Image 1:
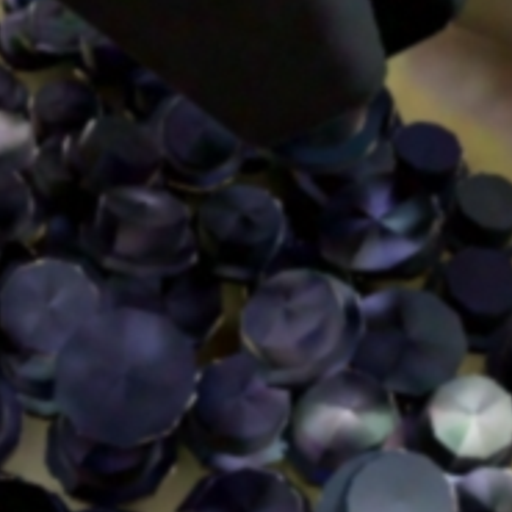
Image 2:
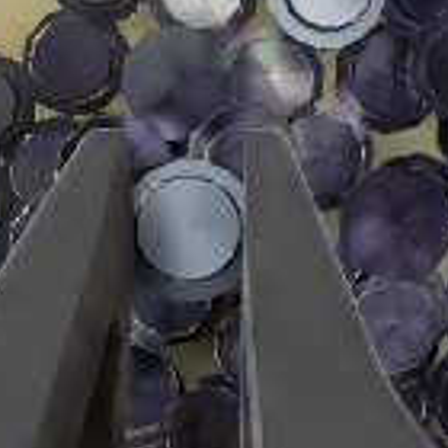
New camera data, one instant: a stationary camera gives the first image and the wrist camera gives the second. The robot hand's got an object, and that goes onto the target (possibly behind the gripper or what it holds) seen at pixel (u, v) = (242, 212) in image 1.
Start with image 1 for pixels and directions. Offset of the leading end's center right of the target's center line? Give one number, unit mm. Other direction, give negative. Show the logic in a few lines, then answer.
Leading end at (306, 114), target at (242, 212)
Gap along the axis ≈ 21.9 mm
Pushed straight on, it lands at (283, 270)
Its miss has a component of 48.3 px right
Scale that way ≈ 9.02 px/mm
Offset = 48.3 / 9.02 = 5.4 mm
Answer: 5.4
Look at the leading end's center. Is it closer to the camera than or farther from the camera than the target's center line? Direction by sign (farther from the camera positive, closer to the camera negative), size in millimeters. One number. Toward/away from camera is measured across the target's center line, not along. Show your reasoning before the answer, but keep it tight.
Leading end at (306, 114), target at (242, 212)
Gap along the axis ≈ 21.9 mm
Pushed straight on, it lands at (283, 270)
Its miss has a component of 54.1 px closer to the camera
Scale that way ≈ 7.05 px/mm
Offset = 54.1 / 7.05 = 7.7 mm
Answer: -7.7
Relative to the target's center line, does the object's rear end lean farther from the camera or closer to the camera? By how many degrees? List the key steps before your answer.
Leading end at (306, 114)
10 mm back along its center line: (329, 24)
If it were straight, that would be at (316, 17)
The difference has a component of 5.6 px closer to the camera
At about 7.26 px/mm, that's 5.6 / 7.26 = 0.8 mm
Its rear end leans asin(0.8 / 10) = 5° that way, so its leading end points farther from the camera
Answer: Closer, 5°
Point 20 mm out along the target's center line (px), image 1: (251, 72)
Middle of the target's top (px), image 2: (168, 295)
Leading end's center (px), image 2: (190, 231)
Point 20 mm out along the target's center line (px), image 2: (157, 322)
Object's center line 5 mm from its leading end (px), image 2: (188, 228)
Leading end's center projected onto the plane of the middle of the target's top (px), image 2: (196, 217)
